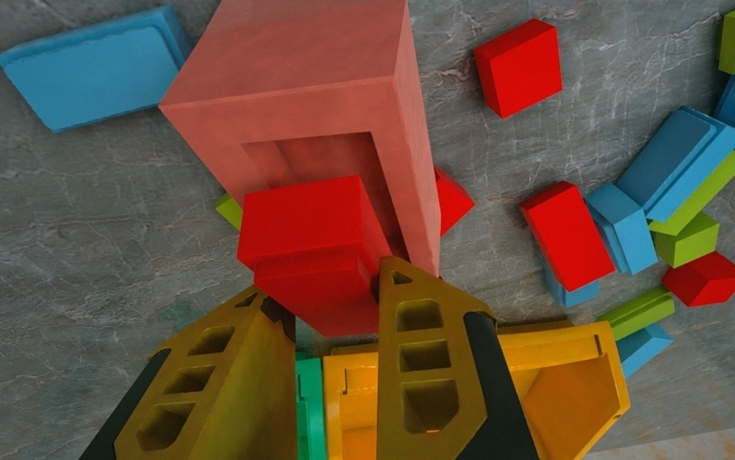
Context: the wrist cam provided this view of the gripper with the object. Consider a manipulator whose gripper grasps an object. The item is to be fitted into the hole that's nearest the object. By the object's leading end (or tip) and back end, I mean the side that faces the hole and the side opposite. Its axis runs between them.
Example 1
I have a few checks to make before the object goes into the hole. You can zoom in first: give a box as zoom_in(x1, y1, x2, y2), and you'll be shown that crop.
zoom_in(170, 90, 450, 370)
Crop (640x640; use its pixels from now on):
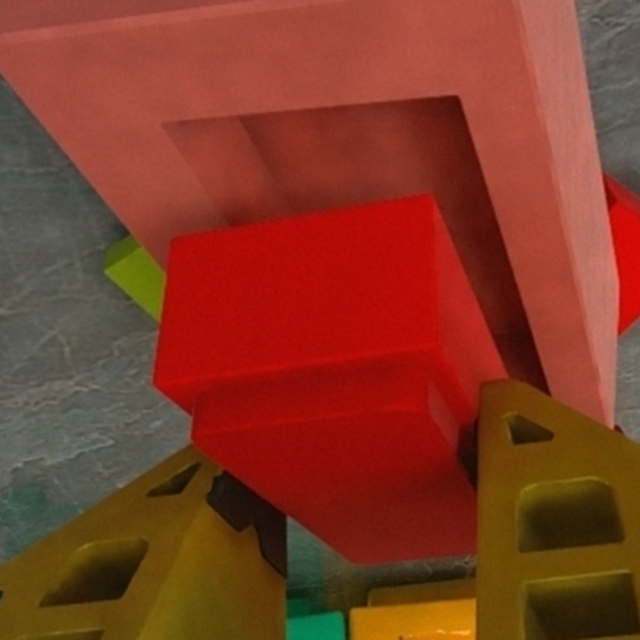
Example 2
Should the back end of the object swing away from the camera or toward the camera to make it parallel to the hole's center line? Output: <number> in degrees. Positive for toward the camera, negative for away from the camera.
2.3
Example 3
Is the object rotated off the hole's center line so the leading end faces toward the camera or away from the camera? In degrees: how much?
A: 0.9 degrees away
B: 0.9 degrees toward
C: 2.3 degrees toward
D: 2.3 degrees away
C
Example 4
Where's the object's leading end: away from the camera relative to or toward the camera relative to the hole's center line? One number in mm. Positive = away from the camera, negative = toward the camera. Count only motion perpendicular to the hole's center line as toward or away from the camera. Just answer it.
3.7
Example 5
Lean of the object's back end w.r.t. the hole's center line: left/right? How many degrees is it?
Right, 10.4 degrees
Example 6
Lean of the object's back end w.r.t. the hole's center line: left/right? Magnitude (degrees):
Right, 10.4 degrees
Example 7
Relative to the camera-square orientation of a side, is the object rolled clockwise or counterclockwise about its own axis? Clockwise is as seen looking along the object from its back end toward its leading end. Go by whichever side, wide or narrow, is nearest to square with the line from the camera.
Counterclockwise
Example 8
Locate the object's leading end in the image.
[379, 340]
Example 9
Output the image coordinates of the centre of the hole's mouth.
[390, 287]
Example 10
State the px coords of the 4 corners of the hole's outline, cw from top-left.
[159, 122], [458, 94], [554, 404], [349, 403]
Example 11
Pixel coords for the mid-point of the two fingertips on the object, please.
[374, 379]
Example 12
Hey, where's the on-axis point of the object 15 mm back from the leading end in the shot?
[379, 438]
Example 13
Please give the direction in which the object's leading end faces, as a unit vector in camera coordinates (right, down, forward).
[-0.04, -0.87, 0.49]
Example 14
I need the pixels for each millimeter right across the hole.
7.0
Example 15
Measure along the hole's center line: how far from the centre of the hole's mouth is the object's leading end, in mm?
6.9 mm
